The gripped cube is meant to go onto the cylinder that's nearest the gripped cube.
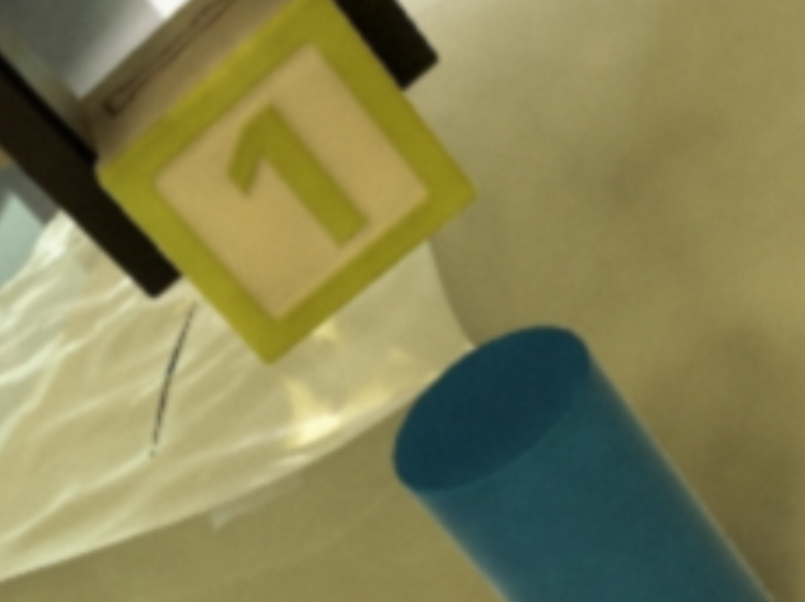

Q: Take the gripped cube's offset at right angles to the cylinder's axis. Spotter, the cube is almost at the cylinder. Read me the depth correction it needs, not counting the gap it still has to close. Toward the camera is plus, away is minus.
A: -5.6 mm
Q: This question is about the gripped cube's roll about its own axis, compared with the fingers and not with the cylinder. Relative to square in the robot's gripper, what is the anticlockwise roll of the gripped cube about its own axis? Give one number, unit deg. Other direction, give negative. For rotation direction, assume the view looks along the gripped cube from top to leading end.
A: +1
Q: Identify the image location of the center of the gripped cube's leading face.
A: (343, 241)
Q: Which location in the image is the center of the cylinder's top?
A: (484, 406)
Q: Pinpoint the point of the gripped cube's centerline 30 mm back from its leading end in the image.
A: (182, 48)
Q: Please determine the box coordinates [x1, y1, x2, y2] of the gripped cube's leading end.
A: [226, 121, 484, 373]
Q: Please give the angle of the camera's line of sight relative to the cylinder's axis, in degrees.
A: 58°
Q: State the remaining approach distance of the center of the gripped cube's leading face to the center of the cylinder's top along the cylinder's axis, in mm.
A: 33.6 mm
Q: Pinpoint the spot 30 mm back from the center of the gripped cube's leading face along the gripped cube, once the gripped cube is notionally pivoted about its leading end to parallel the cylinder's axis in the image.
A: (187, 46)
